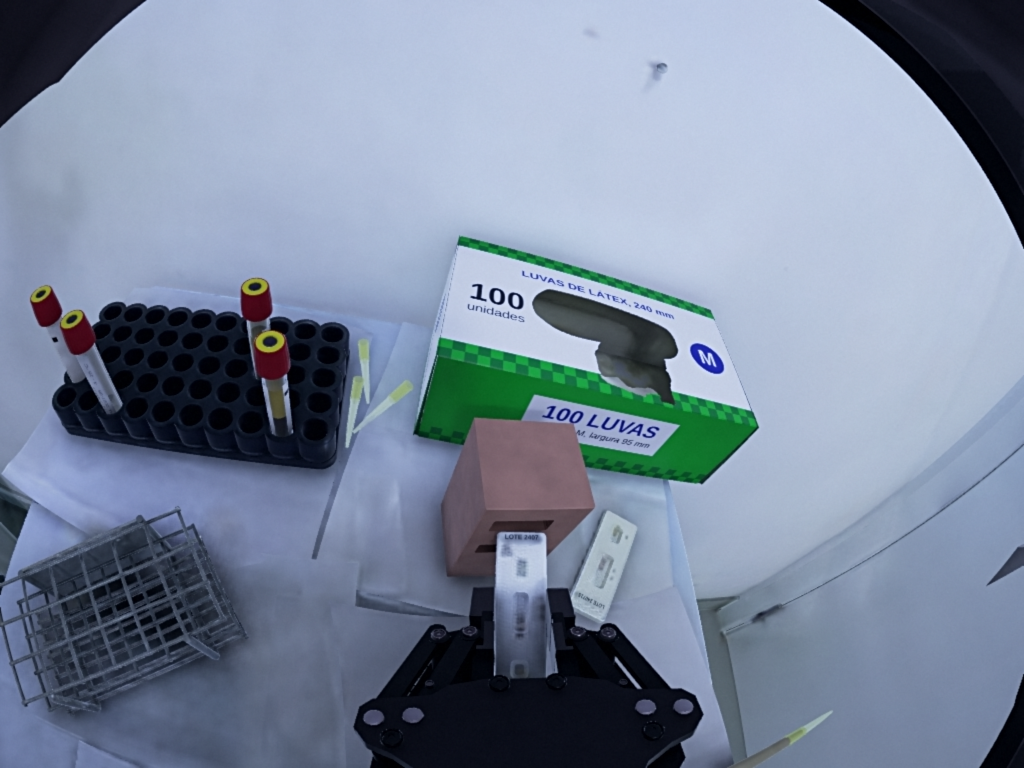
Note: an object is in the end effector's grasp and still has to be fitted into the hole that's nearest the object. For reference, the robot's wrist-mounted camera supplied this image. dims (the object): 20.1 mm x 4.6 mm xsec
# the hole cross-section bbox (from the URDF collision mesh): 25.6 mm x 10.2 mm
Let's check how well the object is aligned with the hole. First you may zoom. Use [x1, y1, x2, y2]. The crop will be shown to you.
[400, 480, 630, 710]
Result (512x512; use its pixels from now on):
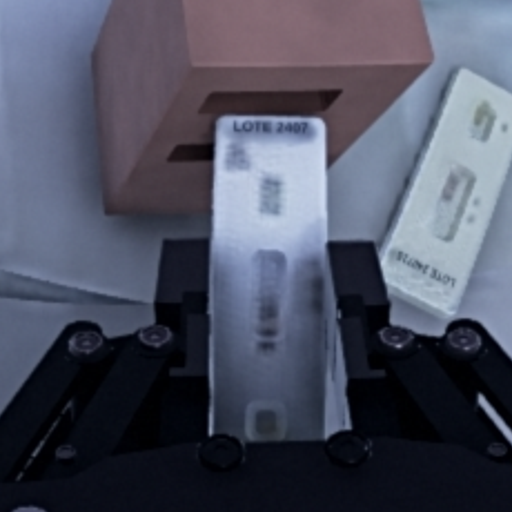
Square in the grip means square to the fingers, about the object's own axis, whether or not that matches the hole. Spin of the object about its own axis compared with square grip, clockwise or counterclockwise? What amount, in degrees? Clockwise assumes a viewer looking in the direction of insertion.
0.6° counterclockwise
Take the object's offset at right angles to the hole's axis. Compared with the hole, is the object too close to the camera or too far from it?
Too far
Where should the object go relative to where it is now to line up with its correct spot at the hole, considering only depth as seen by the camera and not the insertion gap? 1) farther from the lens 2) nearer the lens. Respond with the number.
2
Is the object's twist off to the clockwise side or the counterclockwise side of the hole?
counterclockwise
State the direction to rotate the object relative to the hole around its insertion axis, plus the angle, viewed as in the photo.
clockwise, 15.5°
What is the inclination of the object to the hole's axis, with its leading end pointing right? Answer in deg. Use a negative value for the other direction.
9.5
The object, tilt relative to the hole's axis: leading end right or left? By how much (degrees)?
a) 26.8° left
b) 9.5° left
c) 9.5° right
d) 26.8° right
c
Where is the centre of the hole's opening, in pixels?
(270, 102)
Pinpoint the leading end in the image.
(270, 119)
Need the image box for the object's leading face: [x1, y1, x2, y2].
[216, 113, 325, 125]
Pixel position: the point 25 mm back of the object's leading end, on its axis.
(268, 248)
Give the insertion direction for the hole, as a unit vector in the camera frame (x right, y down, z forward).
[-0.14, -0.76, 0.63]
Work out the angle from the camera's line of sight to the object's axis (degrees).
68.9
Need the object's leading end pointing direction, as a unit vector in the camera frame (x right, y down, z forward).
[0.02, -0.77, 0.63]
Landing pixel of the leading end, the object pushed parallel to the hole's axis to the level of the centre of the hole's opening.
(269, 112)
